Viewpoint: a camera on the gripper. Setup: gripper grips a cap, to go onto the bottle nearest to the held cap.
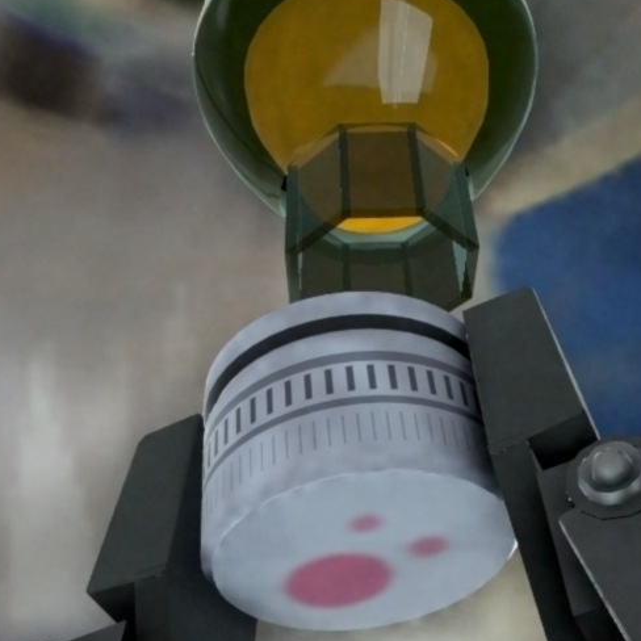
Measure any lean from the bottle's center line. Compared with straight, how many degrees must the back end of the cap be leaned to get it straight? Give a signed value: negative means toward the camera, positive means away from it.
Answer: +5°

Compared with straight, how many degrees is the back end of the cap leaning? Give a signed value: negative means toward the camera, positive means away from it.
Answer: -5°

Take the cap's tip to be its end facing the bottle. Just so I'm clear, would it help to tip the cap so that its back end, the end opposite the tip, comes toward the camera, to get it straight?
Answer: No

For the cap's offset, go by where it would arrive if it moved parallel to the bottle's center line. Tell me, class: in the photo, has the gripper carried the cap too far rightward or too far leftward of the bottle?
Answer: It has carried it too far leftward.

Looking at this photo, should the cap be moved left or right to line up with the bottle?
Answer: It should be moved right.

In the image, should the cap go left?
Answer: No

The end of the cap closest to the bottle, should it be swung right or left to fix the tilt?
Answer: It should be swung right.

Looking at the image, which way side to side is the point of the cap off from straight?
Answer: Left
